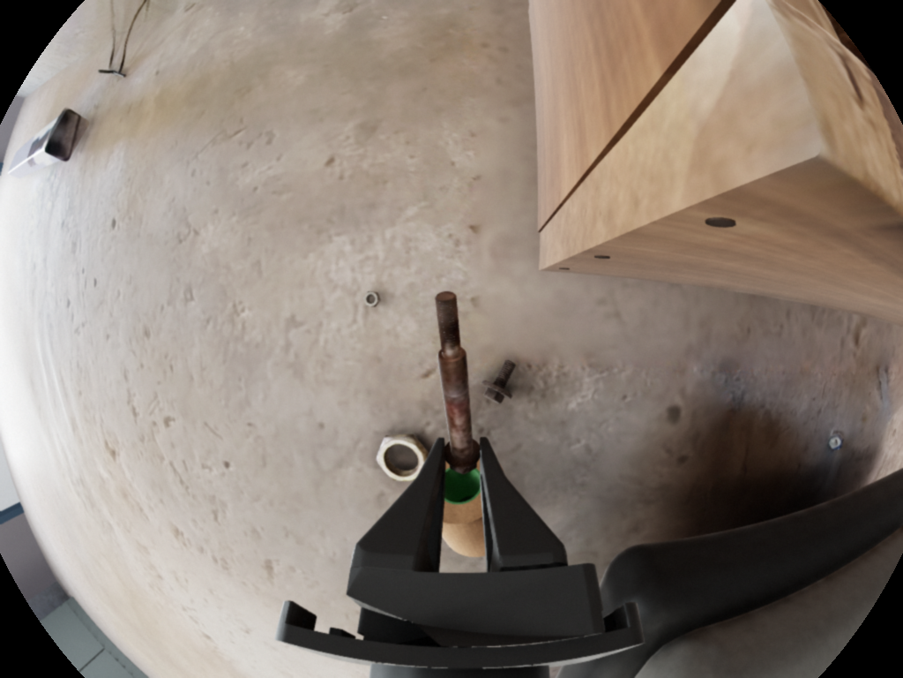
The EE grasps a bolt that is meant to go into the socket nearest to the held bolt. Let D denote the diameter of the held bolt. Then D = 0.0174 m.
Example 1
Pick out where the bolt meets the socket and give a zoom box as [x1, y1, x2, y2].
[390, 350, 560, 520]
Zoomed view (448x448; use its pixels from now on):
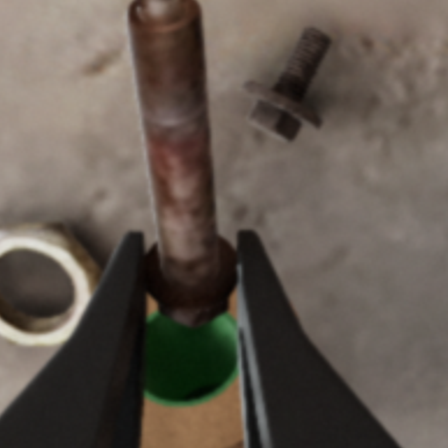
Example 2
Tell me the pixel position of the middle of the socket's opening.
[184, 352]
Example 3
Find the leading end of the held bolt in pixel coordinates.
[194, 297]
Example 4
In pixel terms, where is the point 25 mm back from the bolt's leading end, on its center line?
[185, 215]
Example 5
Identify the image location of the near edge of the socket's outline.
[201, 397]
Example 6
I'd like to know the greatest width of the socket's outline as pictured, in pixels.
112
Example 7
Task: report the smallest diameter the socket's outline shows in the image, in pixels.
93
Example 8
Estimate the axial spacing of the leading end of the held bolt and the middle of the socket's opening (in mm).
20.6
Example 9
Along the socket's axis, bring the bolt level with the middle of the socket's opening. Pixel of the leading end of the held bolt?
[213, 349]
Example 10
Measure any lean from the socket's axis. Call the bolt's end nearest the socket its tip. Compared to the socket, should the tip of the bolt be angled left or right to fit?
Right.
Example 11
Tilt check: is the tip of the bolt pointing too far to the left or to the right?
left
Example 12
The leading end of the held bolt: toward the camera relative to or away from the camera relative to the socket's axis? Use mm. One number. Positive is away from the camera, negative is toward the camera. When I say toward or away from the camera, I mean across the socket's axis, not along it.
-1.7
